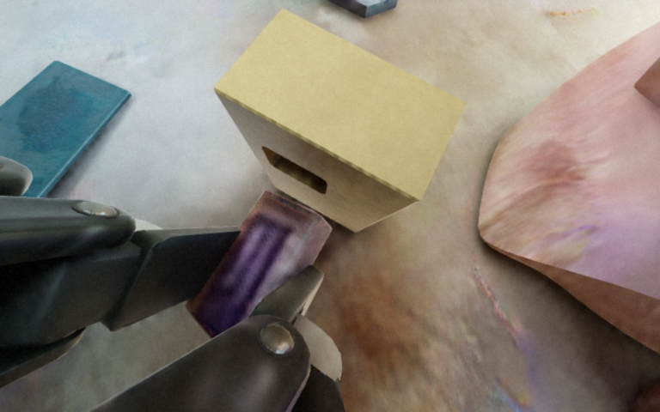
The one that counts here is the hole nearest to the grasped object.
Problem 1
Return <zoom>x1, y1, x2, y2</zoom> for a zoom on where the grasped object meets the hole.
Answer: <zoom>160, 80, 490, 410</zoom>
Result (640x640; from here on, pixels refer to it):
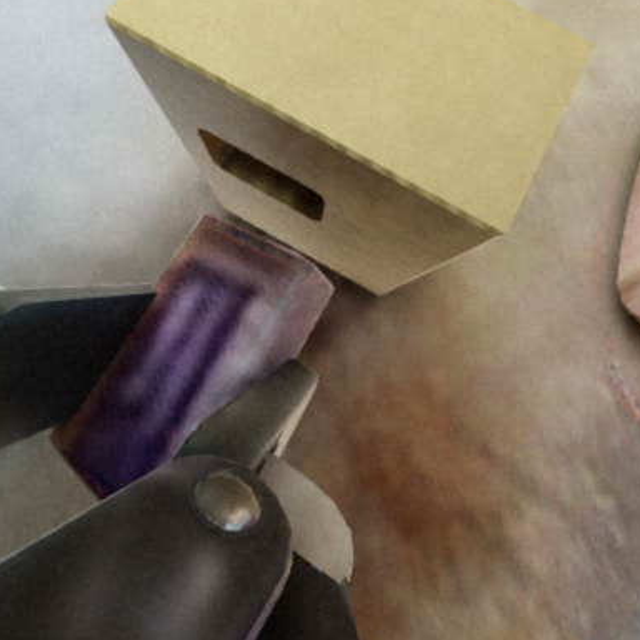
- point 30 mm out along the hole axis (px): (176, 311)
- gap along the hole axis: 11.6 mm
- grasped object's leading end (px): (270, 249)
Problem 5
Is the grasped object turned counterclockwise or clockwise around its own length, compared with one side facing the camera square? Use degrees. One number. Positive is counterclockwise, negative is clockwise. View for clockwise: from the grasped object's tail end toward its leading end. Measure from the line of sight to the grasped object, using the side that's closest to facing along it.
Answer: 35
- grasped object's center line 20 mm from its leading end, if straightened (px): (212, 343)
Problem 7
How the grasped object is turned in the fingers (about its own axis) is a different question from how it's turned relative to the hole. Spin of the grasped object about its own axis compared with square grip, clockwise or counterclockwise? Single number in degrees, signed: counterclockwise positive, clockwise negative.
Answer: 16
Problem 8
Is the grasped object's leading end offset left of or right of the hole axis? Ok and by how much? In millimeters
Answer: 8.5 mm right
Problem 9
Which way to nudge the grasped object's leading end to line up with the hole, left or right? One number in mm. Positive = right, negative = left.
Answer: -8.5
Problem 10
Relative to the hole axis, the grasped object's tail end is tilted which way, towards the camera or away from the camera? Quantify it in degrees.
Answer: 1° towards
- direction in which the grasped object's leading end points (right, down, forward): [0.49, -0.84, 0.24]
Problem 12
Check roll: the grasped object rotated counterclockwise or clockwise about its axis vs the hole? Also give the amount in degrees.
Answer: 25° counterclockwise
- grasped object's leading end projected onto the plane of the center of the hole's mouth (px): (301, 200)
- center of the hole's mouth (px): (263, 179)
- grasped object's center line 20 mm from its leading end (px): (211, 343)
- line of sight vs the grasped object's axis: 81°
